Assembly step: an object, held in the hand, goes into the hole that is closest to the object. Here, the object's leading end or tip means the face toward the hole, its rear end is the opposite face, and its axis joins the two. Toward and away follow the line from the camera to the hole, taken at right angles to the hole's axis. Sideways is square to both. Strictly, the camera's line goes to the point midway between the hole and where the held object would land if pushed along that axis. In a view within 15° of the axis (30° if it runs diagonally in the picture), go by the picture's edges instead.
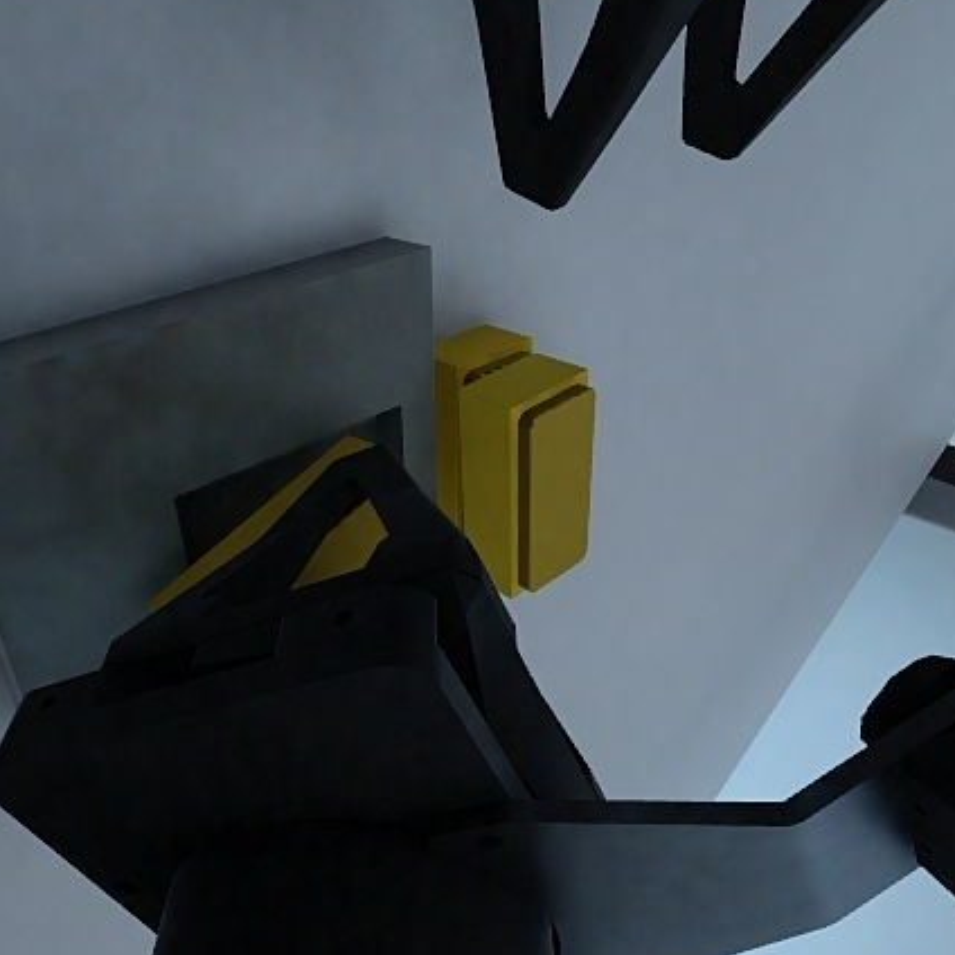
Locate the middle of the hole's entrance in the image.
[304, 510]
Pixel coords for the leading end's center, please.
[283, 561]
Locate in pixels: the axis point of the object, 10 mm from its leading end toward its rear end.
[302, 574]
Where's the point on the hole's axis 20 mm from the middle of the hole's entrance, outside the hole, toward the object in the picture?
[352, 540]
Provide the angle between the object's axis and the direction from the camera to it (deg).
33.7
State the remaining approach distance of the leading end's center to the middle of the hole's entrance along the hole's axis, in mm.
6.6 mm
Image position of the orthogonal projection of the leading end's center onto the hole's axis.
[319, 519]
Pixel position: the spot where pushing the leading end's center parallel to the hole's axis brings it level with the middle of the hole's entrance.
[269, 550]
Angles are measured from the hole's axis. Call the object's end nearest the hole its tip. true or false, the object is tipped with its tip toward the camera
false
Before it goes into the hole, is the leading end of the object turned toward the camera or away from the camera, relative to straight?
away
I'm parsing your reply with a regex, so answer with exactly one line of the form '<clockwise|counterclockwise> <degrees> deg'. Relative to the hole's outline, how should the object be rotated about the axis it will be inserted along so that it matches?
clockwise 20.4 deg
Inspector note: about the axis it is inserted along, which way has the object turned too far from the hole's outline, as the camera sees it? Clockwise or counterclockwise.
counterclockwise
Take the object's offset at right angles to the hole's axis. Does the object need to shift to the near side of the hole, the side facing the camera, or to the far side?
far
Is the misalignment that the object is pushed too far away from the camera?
No
